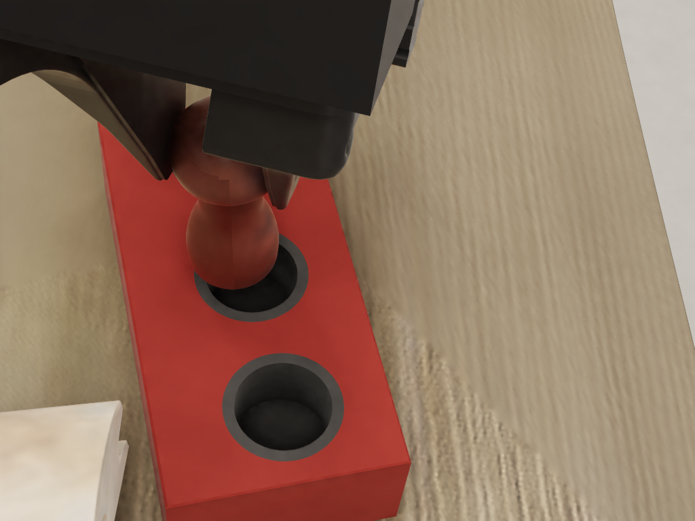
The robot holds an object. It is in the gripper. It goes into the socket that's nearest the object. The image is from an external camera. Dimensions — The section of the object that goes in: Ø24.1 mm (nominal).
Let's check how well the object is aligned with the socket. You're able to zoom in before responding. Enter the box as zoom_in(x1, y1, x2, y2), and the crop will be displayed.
zoom_in(140, 120, 390, 370)
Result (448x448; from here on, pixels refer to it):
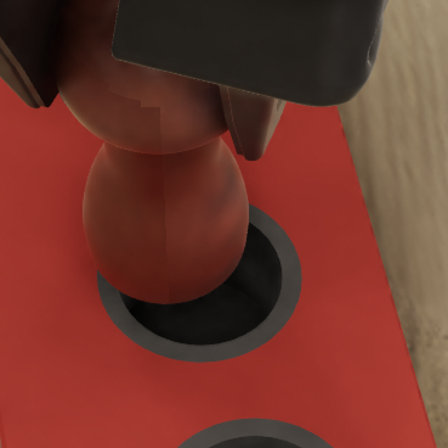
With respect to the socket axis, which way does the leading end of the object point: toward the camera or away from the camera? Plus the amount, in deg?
6° away
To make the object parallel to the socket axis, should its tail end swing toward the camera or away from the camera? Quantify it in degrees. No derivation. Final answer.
6° away
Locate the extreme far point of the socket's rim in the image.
[201, 207]
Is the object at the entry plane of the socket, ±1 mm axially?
no
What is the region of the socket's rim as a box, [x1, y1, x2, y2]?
[117, 208, 281, 344]
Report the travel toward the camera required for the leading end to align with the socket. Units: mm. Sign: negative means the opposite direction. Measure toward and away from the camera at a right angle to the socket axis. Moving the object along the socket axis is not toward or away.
+1.3
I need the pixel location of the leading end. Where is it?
[167, 235]
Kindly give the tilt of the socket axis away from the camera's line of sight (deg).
34
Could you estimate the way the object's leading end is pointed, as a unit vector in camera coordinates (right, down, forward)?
[-0.05, 0.48, 0.87]
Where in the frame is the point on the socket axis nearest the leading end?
[201, 244]
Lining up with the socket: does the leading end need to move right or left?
right
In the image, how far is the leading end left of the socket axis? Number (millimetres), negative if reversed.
+5.1
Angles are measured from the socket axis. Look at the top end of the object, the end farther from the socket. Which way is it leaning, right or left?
Left
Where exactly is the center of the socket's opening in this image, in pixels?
[199, 275]
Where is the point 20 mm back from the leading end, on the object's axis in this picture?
[163, 166]
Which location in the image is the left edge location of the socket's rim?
[116, 272]
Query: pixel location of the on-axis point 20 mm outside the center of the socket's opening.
[203, 197]
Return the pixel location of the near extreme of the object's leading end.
[164, 306]
